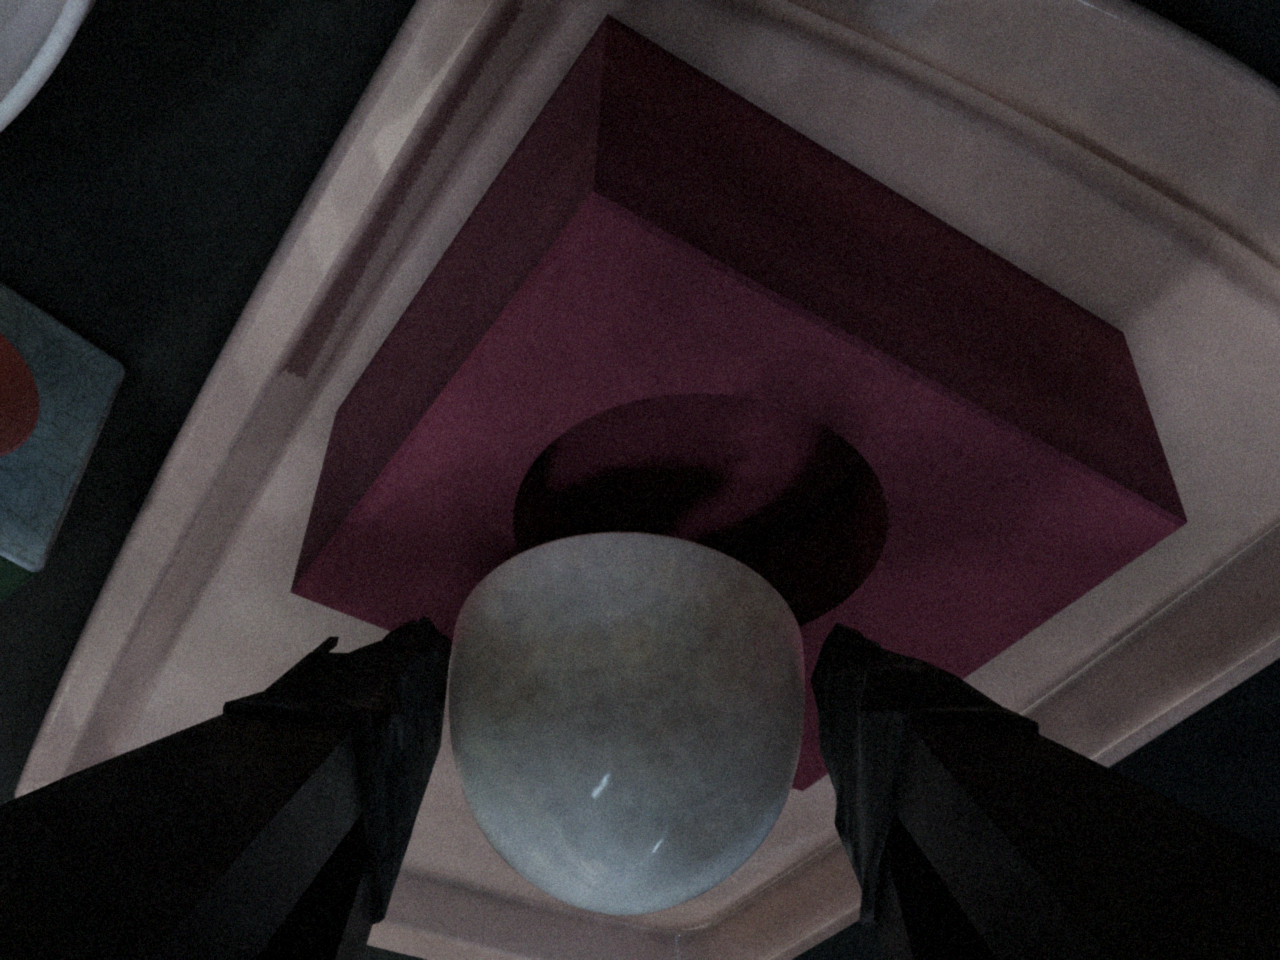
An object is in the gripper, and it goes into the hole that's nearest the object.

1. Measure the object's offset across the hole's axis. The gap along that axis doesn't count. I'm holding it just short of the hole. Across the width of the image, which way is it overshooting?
To the left.
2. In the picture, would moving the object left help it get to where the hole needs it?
No
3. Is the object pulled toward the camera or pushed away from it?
pushed
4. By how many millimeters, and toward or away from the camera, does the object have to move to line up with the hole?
10.3 mm toward the camera.
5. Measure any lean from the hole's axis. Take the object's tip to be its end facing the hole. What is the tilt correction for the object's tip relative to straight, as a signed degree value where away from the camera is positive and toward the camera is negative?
-2°
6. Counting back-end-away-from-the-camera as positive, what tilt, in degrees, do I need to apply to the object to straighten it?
2 degrees
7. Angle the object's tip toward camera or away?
toward
